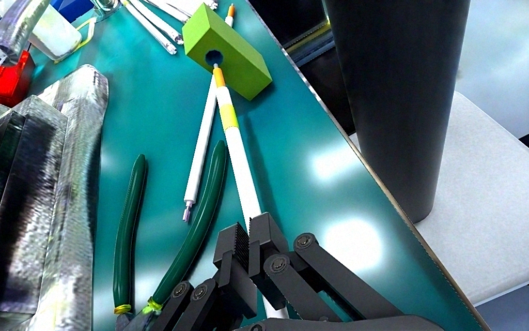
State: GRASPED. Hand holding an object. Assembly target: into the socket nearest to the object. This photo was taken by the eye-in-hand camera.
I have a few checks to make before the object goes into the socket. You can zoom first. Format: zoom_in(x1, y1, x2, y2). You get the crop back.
zoom_in(170, 10, 270, 110)
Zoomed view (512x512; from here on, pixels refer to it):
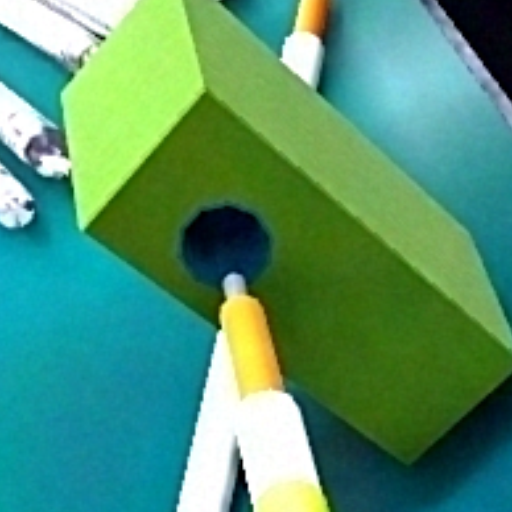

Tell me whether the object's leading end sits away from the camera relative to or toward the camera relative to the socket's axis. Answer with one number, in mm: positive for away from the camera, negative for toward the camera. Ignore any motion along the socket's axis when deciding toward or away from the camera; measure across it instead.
+3.8

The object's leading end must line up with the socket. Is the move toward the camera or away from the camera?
Toward

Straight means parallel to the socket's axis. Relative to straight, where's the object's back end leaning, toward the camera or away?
It's leaning away from the camera.

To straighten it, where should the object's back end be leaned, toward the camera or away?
It should be leaned toward the camera.

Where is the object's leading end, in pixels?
[233, 280]

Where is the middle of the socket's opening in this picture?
[225, 246]

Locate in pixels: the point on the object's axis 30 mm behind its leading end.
[273, 443]

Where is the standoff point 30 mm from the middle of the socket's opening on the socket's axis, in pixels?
[261, 394]

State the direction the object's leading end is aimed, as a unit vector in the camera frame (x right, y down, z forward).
[-0.24, -0.81, 0.54]

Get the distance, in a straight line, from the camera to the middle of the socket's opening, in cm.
19.7 cm

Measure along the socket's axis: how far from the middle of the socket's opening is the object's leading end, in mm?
1.5 mm

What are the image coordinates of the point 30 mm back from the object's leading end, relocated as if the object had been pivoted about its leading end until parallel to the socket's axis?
[269, 429]

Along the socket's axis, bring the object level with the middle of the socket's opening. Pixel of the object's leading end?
[231, 274]

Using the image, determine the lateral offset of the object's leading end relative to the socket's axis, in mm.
3.8 mm
